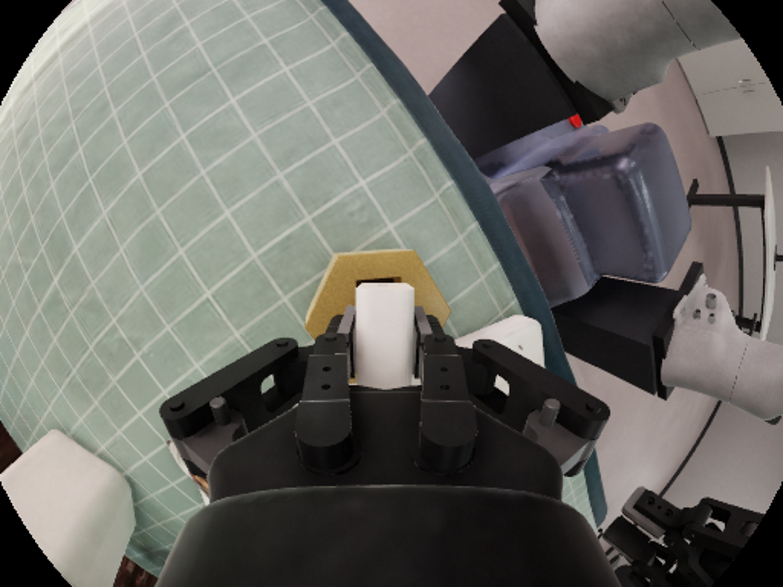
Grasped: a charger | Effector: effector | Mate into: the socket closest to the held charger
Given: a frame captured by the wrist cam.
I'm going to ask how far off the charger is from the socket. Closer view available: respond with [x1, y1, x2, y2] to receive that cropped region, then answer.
[280, 210, 460, 390]
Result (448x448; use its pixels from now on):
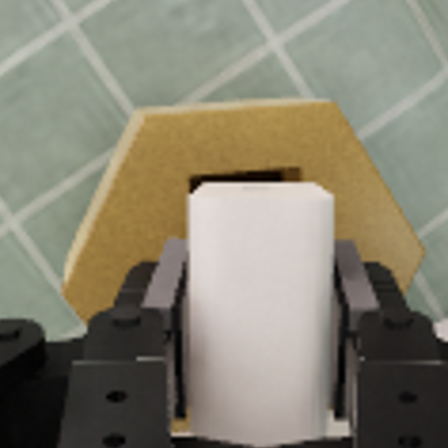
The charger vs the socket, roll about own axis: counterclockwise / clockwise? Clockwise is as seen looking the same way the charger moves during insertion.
Clockwise
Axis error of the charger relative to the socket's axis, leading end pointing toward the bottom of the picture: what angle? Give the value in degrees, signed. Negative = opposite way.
+5
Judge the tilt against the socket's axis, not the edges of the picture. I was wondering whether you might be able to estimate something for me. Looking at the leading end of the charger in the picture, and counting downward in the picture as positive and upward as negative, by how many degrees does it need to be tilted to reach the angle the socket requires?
-5°
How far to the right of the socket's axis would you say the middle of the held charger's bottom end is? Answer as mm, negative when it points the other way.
+0.1
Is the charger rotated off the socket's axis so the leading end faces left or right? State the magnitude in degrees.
Right, 12°
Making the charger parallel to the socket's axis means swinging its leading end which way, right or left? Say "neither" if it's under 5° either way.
Left
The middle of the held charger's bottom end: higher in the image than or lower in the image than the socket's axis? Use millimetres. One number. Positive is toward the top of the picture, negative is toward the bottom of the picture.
-0.3
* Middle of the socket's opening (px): (252, 273)
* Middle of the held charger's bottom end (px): (260, 285)
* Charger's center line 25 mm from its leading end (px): (260, 308)
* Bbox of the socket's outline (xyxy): [187, 166, 310, 376]
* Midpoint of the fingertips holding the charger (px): (260, 294)
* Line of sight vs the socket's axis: 19°
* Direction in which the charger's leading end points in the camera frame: [-0.02, -0.09, 1.00]
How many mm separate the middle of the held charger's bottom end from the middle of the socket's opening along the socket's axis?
Hard to tell from this far: probably 0 to 19 mm. A closer look would help.
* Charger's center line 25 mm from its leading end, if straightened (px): (285, 317)
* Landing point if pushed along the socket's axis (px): (252, 274)
